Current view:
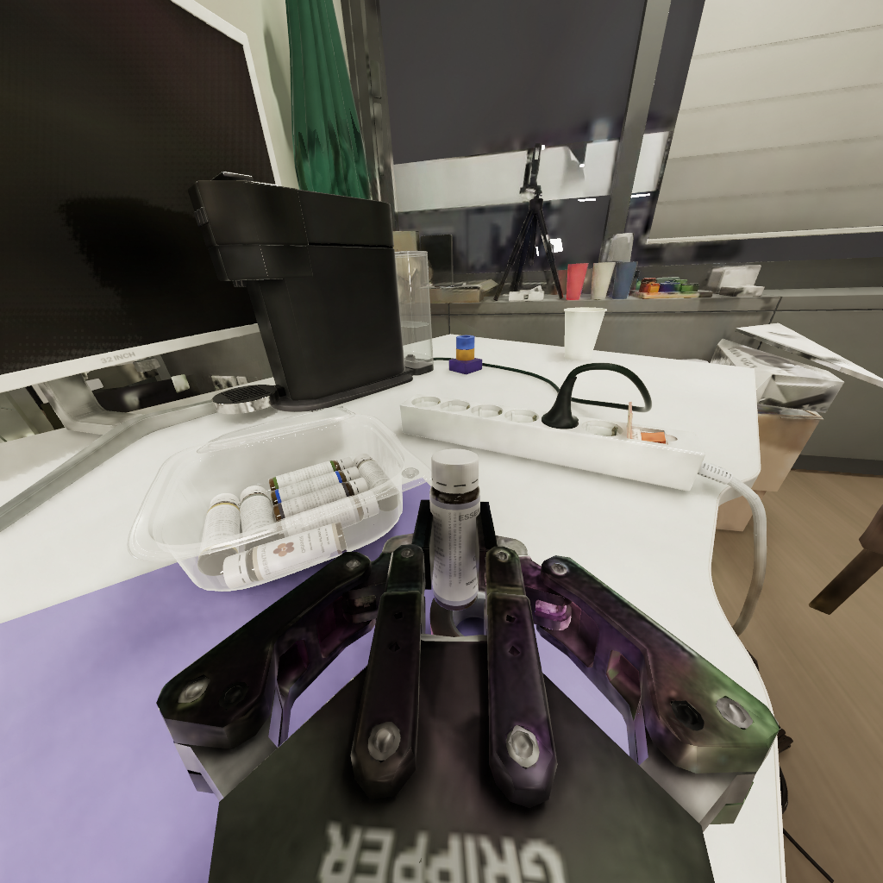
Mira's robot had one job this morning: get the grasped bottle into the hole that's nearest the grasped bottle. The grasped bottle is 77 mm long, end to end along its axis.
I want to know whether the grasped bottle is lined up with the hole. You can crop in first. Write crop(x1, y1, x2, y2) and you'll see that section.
crop(290, 420, 590, 720)
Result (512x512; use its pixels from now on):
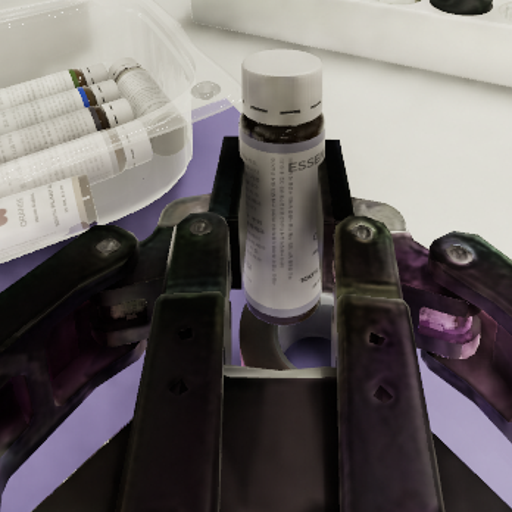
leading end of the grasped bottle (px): x=282, y=296
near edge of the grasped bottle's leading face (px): x=280, y=328
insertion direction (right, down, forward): [0.03, 0.88, 0.48]
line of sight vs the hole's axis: 32°
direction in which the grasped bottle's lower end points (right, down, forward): [0.02, 0.95, 0.30]
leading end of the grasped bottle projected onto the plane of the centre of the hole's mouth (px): x=282, y=328

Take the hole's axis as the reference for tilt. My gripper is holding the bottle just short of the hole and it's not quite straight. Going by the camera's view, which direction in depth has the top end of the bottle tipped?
Away from the camera

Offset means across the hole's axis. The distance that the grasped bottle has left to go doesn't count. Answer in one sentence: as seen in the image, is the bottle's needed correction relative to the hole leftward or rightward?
Its needed correction is rightward.

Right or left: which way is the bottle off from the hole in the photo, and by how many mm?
Left, 11.8 mm
